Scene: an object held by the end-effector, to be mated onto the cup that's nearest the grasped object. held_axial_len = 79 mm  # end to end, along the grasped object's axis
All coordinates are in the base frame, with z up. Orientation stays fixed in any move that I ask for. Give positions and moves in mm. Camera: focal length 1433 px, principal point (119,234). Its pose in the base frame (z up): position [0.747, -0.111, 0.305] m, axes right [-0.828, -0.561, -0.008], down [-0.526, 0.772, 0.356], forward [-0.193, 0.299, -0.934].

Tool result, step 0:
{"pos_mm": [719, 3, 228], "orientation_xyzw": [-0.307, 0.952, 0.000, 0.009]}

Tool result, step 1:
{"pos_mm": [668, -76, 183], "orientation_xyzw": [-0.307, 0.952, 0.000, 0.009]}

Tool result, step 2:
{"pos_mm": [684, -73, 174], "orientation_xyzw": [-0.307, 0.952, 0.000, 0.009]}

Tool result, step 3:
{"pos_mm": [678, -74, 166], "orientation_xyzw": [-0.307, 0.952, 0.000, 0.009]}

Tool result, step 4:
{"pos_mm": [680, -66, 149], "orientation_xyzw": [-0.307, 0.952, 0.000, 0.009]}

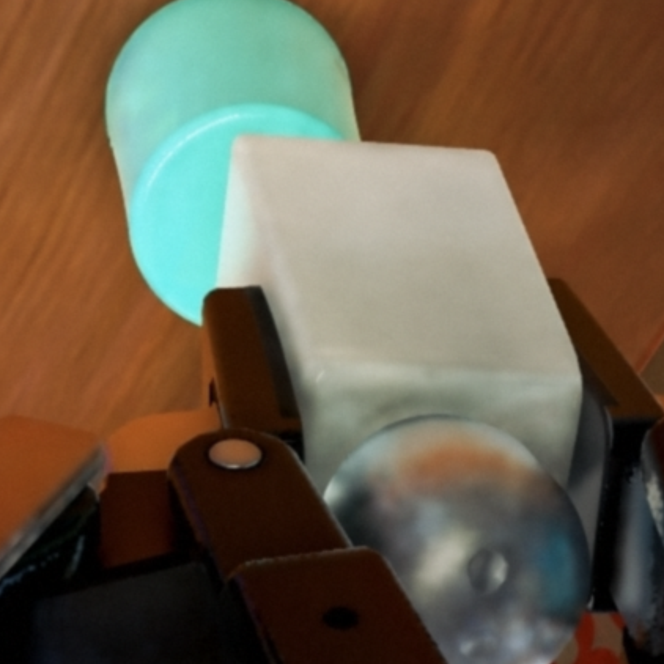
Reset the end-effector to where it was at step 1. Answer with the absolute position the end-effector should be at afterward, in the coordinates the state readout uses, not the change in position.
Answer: [668, -76, 183]
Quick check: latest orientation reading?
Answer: [-0.307, 0.952, 0.000, 0.009]
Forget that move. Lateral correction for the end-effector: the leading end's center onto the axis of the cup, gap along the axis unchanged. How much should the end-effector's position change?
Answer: [6, 10, 0]
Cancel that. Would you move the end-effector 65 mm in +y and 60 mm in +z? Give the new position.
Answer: [680, -1, 209]
